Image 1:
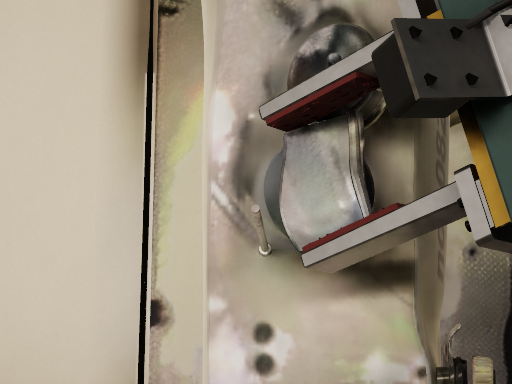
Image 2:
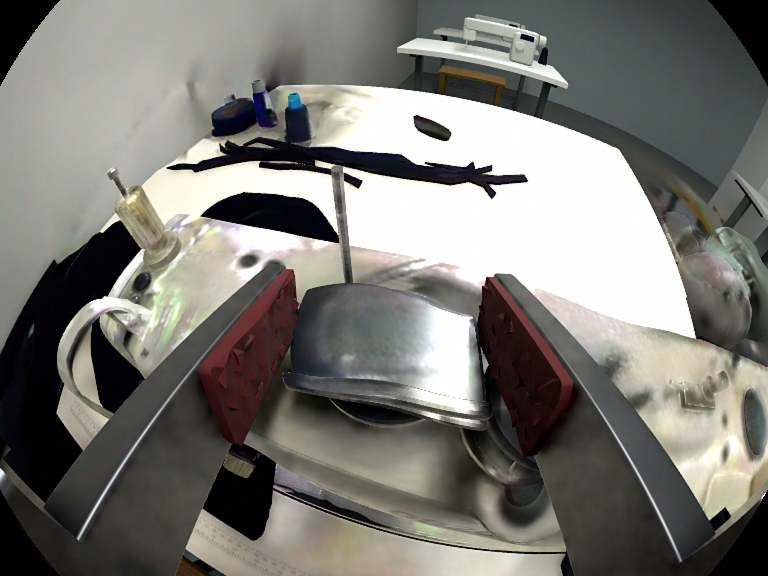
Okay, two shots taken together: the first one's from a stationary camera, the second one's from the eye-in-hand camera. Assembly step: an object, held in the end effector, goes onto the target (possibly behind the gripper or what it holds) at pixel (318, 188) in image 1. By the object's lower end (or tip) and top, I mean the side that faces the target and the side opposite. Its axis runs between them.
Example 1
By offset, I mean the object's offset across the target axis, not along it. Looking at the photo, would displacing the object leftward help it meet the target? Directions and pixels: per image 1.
Yes
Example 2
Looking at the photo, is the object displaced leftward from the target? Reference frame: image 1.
No
